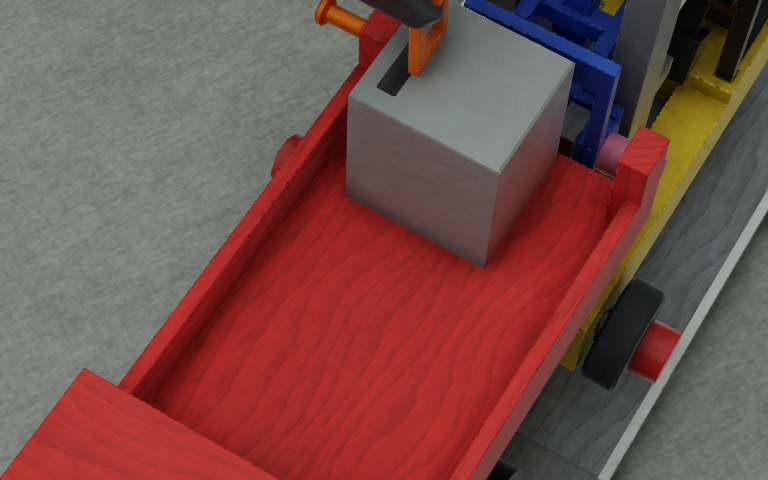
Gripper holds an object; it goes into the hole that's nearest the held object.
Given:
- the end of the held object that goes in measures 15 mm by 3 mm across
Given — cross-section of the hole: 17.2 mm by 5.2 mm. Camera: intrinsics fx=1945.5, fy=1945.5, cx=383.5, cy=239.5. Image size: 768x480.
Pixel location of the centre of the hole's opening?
[404, 66]
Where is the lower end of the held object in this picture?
[427, 52]
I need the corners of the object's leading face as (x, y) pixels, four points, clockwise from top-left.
[436, 26], [447, 31], [418, 78], [407, 73]
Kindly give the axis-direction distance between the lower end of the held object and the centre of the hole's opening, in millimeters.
0.9
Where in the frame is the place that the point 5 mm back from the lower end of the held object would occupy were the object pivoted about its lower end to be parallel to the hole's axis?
[428, 39]
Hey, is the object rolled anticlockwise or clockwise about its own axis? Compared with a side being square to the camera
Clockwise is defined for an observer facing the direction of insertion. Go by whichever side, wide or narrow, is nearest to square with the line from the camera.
clockwise
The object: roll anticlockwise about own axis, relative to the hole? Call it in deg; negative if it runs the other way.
+4
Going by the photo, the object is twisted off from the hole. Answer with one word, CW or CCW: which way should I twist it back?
CW
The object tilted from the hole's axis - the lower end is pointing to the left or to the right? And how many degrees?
1 degree right
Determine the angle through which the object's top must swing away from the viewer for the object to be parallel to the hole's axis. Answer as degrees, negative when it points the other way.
-1
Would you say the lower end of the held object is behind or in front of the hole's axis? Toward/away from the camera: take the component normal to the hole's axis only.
behind
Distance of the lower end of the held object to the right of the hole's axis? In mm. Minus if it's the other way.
+5.2
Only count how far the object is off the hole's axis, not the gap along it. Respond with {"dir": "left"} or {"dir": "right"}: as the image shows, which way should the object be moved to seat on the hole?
{"dir": "left"}
